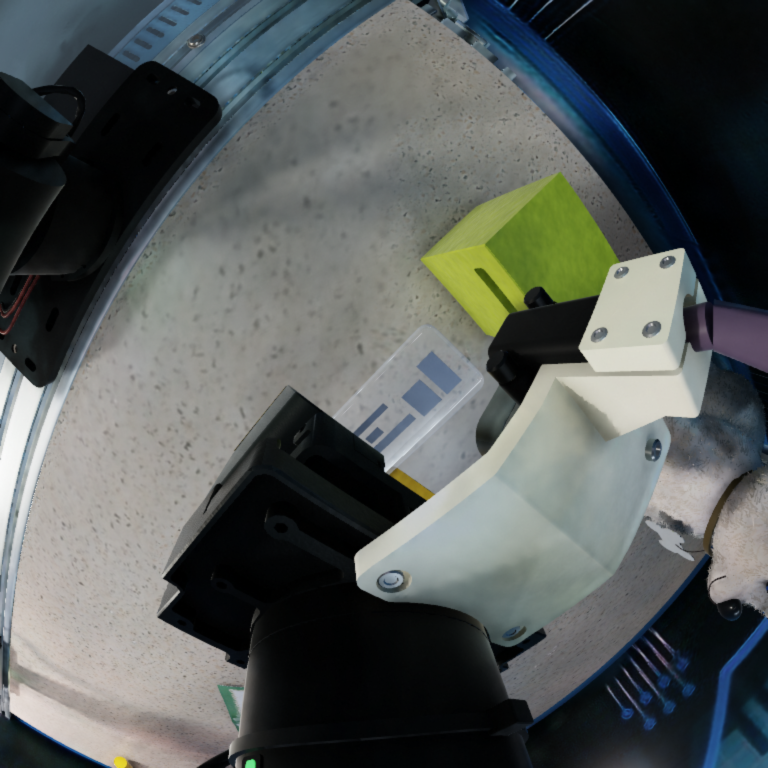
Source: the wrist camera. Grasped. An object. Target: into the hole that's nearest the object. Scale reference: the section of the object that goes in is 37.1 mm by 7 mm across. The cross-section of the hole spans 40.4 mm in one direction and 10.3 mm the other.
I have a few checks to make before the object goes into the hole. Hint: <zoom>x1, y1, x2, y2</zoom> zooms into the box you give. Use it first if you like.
<zoom>290, 190, 600, 500</zoom>
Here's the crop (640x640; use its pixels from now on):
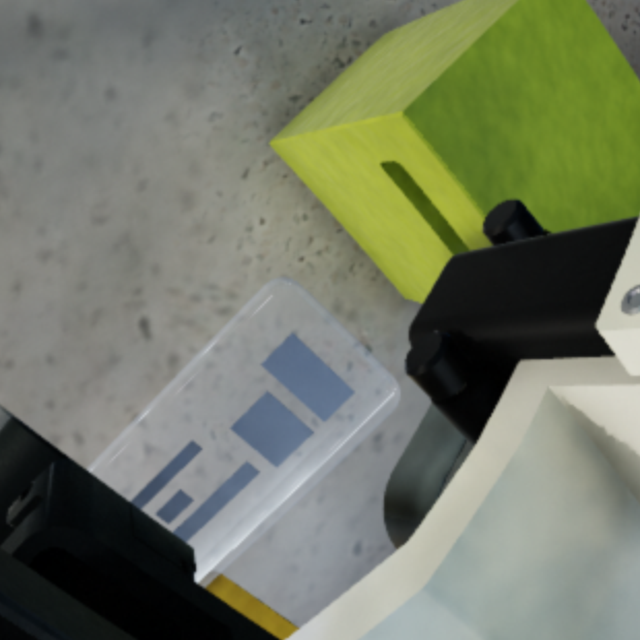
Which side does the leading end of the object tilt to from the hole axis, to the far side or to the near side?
near side
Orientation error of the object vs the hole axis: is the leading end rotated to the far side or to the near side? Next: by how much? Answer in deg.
10° to the near side
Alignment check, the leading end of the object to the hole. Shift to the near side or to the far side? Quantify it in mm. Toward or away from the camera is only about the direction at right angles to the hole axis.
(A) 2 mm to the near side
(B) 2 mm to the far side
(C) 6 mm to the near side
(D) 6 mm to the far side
D
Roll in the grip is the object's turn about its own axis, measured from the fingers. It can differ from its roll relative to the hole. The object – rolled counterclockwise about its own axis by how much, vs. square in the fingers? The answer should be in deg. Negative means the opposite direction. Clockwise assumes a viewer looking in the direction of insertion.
0
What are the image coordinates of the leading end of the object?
(349, 331)
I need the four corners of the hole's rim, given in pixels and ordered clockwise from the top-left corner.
(377, 162), (398, 160), (511, 305), (487, 299)
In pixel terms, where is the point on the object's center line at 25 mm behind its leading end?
(260, 419)
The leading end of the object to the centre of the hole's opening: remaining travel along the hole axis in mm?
31 mm
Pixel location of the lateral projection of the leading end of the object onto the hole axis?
(347, 336)
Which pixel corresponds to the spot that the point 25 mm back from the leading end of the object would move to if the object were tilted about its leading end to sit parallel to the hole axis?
(259, 422)
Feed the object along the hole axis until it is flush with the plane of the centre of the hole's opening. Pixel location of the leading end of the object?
(451, 225)
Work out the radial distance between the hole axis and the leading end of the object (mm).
6
